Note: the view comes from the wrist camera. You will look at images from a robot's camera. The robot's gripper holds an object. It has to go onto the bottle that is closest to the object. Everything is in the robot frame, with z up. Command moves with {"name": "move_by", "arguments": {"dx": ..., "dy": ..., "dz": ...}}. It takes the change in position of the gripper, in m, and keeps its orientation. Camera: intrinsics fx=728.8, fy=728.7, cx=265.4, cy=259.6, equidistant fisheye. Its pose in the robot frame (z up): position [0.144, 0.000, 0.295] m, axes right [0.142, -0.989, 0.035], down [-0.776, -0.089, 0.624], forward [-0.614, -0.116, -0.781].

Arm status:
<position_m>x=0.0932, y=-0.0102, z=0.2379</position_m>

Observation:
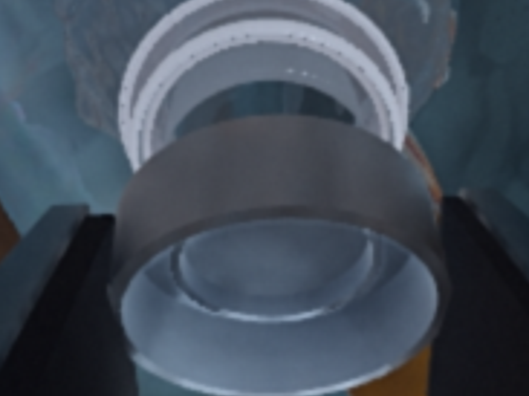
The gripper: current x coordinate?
0.0932
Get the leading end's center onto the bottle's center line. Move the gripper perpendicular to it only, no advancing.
{"name": "move_by", "arguments": {"dx": -0.0002, "dy": 0.0002, "dz": 0.0000}}
